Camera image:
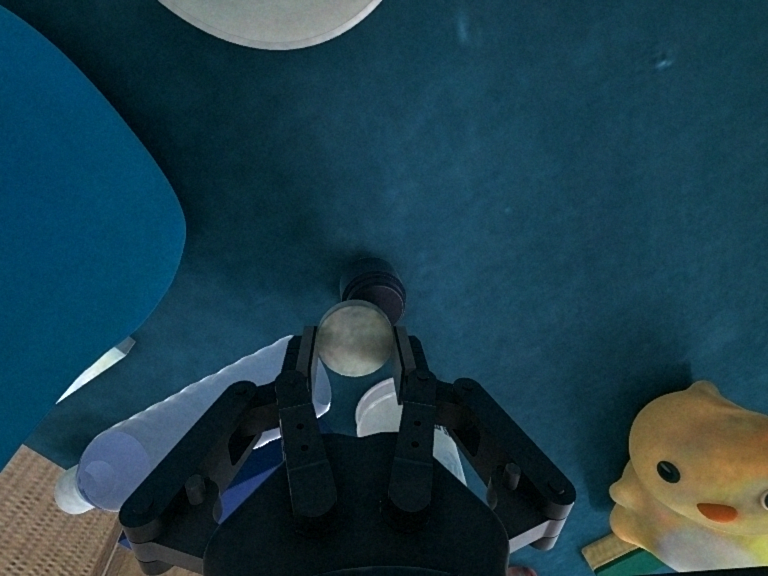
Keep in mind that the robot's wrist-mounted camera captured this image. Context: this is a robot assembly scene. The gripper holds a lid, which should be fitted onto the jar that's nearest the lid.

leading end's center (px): (355, 334)
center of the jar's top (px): (377, 310)
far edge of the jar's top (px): (381, 333)
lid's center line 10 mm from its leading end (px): (355, 342)
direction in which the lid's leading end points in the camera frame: [-0.09, -0.27, 0.96]
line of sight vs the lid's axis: 23 deg
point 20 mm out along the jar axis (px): (382, 329)
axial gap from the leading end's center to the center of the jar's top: 18.8 mm
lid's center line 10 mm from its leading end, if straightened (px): (356, 345)
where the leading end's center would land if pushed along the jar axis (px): (351, 316)

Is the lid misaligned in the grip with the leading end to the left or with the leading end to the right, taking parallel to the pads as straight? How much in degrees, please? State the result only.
0 deg

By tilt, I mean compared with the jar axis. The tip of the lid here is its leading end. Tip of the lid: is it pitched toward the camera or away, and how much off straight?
Away, 12°

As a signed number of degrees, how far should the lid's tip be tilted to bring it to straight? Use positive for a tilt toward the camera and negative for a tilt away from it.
+12°

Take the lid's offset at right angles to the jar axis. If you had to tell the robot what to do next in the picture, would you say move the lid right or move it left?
I'd say move it right.

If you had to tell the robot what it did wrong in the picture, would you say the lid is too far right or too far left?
I'd say it's too far left.
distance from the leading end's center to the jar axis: 15.1 mm
